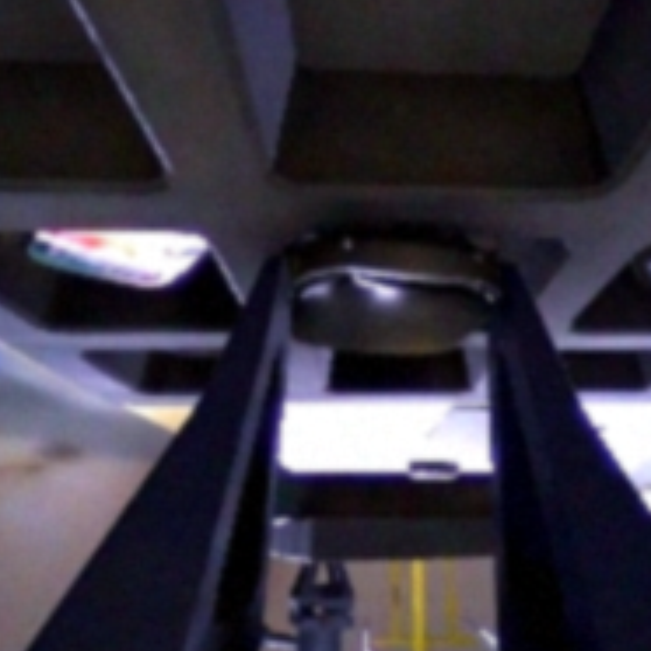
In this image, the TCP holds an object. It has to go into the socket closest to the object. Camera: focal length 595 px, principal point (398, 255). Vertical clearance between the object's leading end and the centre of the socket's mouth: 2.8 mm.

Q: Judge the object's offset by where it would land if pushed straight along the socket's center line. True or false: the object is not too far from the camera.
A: True

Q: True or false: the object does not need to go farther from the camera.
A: False

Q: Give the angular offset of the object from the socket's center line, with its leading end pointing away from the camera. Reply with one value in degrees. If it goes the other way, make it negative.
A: -1.0

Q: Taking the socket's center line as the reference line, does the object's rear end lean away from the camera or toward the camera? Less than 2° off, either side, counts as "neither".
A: neither

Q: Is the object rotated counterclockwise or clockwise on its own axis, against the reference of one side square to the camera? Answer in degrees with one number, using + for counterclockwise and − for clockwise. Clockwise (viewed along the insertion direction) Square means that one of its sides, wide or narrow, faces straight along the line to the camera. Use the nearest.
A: -10.5
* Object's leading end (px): (387, 272)
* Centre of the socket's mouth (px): (419, 294)
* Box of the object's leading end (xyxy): [297, 217, 502, 310]
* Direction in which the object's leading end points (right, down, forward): [0.02, -0.91, 0.41]
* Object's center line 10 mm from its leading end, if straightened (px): (387, 315)
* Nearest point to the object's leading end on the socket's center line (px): (419, 305)
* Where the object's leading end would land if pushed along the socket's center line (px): (387, 260)
